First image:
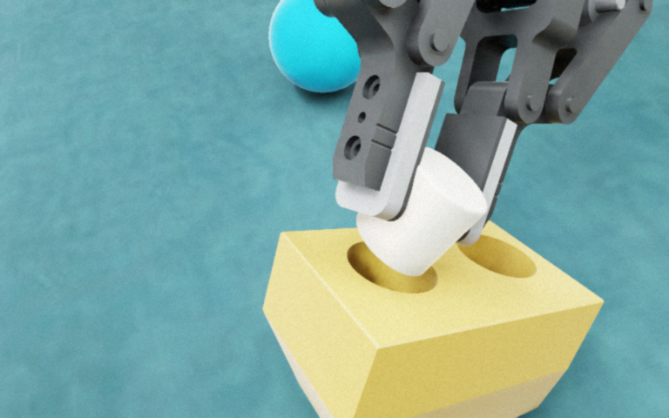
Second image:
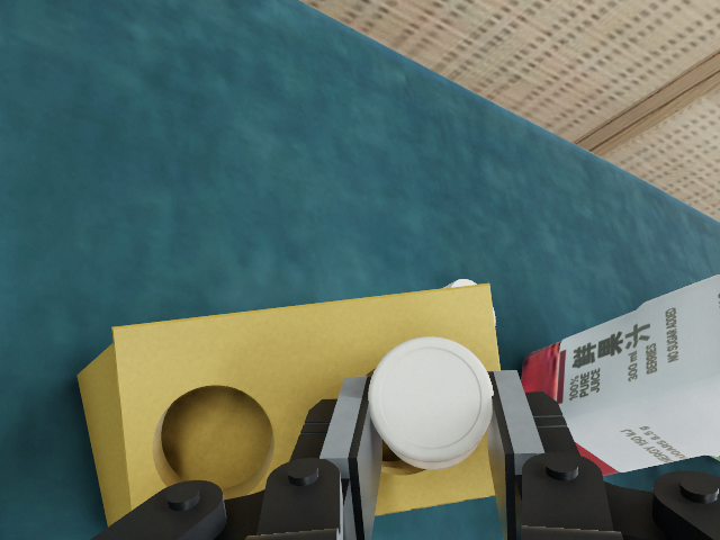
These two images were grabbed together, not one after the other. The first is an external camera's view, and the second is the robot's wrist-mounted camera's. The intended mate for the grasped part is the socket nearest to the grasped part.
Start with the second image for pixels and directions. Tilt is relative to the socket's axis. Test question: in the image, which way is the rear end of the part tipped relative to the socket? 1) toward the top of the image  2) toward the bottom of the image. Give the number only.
1
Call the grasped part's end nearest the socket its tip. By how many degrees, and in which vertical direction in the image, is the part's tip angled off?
16° down
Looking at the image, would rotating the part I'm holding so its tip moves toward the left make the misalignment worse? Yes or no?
No
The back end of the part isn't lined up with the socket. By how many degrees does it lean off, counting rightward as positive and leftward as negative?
-15°
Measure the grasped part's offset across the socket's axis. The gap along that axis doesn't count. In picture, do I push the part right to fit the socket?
No
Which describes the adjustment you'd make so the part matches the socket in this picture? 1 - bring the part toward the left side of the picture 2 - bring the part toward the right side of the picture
1
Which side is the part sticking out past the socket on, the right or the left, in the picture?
right
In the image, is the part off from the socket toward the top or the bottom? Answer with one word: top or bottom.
top
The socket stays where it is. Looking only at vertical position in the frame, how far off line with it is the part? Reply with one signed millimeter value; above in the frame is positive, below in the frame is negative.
+2.0 mm
